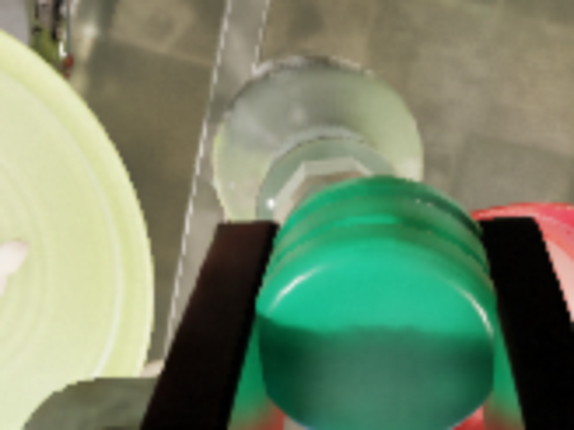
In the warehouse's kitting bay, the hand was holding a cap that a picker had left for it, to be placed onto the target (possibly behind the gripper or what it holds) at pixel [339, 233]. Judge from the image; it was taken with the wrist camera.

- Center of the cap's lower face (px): (381, 276)
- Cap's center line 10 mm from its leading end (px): (378, 323)
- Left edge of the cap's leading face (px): (268, 270)
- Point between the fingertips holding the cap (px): (380, 287)
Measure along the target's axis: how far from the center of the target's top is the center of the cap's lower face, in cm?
Can't tell exactly from nearly end-on: probably 2.90 to 4.20 cm. A look from the side would help.
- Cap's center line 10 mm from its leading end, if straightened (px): (393, 304)
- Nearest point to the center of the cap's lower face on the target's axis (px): (361, 302)
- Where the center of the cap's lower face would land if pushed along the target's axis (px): (354, 213)
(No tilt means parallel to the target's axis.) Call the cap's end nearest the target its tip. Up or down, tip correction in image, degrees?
Down 12.6°
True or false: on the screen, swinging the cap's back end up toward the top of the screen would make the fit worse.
False
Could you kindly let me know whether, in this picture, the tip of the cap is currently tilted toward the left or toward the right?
The tip is tilted toward the right.
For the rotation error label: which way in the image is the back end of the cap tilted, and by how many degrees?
Left, 8.1°
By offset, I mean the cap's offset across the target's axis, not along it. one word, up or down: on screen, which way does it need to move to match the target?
down
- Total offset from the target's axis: 0.38 cm
